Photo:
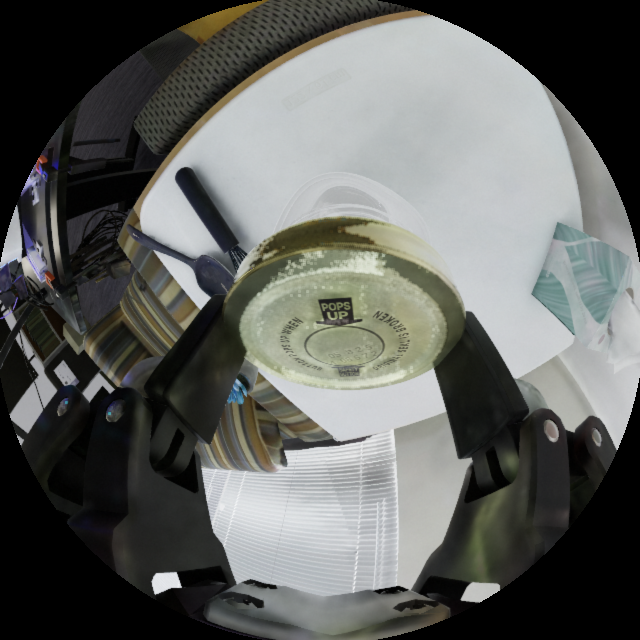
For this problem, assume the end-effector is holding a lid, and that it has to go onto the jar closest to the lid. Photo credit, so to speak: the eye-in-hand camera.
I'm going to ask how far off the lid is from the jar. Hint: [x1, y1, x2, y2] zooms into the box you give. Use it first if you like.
[170, 140, 460, 430]
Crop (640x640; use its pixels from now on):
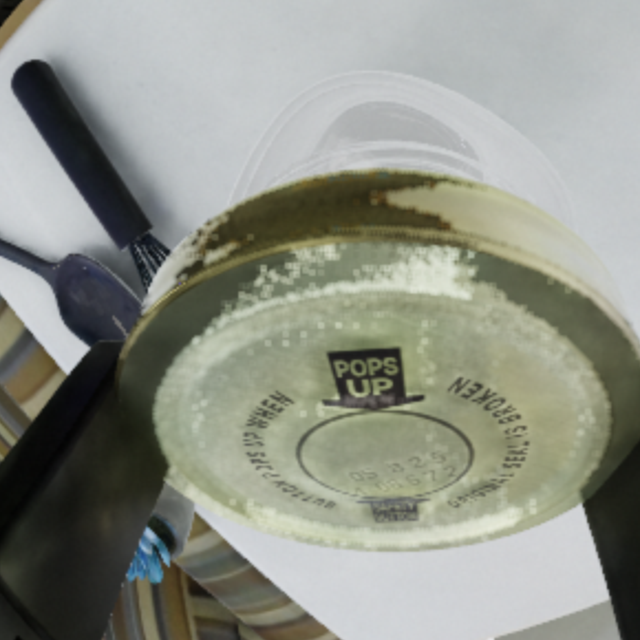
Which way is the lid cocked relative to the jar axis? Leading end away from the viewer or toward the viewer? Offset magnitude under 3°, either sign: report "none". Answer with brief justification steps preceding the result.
Leading end at [383, 394]
10 mm back along its center line: [382, 459]
If it were straight, that would be at [381, 441]
The difference has a component of 21.1 px away from the viewer
At about 6.43 px/mm, that's 21.1 / 6.43 = 3.3 mm
Its back end leans asin(3.3 / 10) = 19° that way, so its leading end points toward the viewer
Answer: toward
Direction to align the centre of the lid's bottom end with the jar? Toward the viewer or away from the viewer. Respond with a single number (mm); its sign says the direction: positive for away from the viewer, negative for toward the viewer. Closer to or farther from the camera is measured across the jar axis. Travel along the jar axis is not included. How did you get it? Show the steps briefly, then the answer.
Leading end at [383, 394], jar at [393, 348]
Gap along the axis ≈ 13.1 mm
Pushed straight on, it lands at [385, 348]
Its miss has a component of 0.3 px away from the viewer
Scale that way ≈ 5.67 px/mm
Offset = 0.3 / 5.67 = 0.1 mm
Answer: -0.1
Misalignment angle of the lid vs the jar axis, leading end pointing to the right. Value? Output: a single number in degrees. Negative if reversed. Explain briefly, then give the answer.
Leading end at [383, 394]
10 mm back along its center line: [382, 459]
If it were straight, that would be at [381, 441]
The difference has a component of 0.8 px to the right
At about 8.38 px/mm, that's 0.8 / 8.38 = 0.1 mm
Its back end leans asin(0.1 / 10) = 1° that way, so its leading end points to the left
Answer: -1
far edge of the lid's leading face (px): [381, 500]
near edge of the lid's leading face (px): [383, 164]
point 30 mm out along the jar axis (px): [392, 482]
